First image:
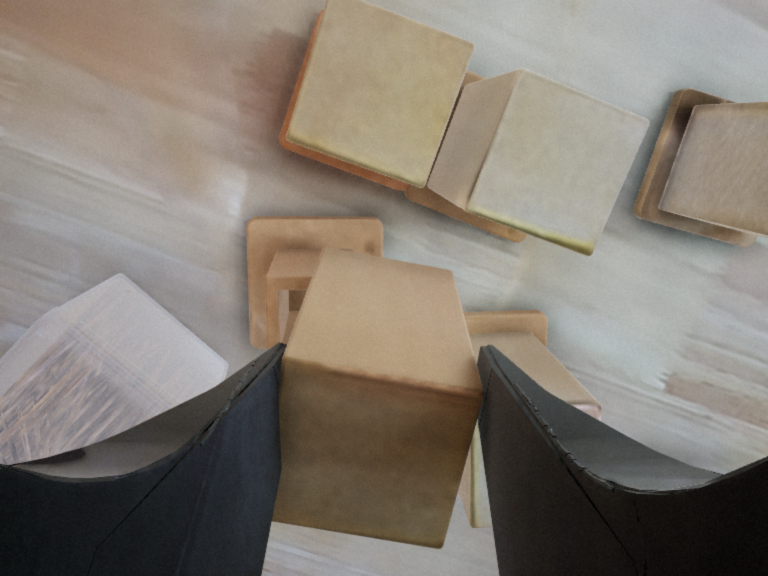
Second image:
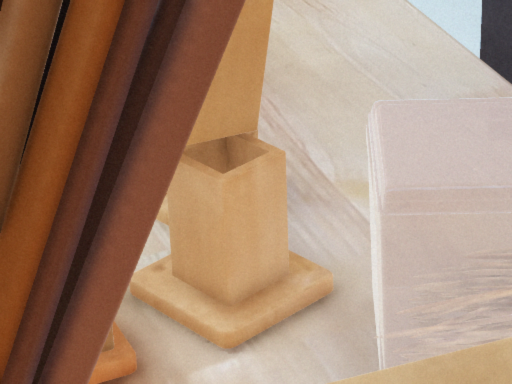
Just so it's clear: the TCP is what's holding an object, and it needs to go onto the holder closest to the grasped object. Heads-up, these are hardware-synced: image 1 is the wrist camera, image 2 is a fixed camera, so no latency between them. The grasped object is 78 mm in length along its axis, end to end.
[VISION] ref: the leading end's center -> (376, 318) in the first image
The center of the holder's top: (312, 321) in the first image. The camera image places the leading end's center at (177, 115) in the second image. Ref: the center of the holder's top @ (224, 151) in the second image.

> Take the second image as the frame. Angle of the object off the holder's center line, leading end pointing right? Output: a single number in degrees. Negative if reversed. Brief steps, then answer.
Leading end at (177, 115)
10 mm back along its center line: (180, 90)
If it were straight, that would be at (176, 90)
The difference has a component of 4.1 px right
At about 2.82 px/mm, that's 4.1 / 2.82 = 1.5 mm
Its tail end leans asin(1.5 / 10) = 9° that way, so its leading end points left
Answer: -9
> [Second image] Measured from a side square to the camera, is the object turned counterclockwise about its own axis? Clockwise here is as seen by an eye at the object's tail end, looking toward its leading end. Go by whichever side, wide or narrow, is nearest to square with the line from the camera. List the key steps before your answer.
Across its leading end, its midline runs from (126, 125) to (227, 105)
Square to the camera, that would run from (118, 109) to (236, 121)
So it's rolled about 35° counterclockwise
Answer: Yes
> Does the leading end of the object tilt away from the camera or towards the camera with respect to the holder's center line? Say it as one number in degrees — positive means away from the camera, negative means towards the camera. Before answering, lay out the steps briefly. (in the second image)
Leading end at (177, 115)
10 mm back along its center line: (180, 90)
If it were straight, that would be at (176, 90)
The difference has a component of 0.0 px away from the camera
At about 1.24 px/mm, that's 0.0 / 1.24 = 0.0 mm
Its tail end leans asin(0.0 / 10) = 0° that way
Answer: 0
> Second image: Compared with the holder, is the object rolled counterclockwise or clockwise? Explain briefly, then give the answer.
Across its leading end, its midline runs from (126, 125) to (227, 105)
Matched to the holder, that would run from (131, 129) to (221, 101)
So it's rolled about 9° clockwise
Answer: Clockwise
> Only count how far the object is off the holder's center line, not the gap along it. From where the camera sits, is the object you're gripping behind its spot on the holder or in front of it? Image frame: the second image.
Behind
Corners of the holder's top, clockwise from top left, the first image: (263, 276), (359, 276), (359, 363), (266, 365)
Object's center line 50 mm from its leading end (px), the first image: (372, 395)
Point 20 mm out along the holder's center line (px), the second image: (222, 101)
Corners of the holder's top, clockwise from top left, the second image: (162, 152), (226, 122), (287, 151), (222, 182)
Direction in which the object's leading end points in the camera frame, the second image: [-0.11, 0.87, 0.49]
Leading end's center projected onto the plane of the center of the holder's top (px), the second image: (178, 135)
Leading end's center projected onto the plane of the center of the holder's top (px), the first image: (375, 311)
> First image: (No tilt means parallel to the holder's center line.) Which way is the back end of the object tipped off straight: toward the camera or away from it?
The back end is tipped away from the camera.
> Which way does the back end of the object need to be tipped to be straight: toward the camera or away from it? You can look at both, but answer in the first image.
The back end needs to be tipped toward the camera.
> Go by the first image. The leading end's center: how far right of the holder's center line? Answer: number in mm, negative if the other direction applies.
21.3
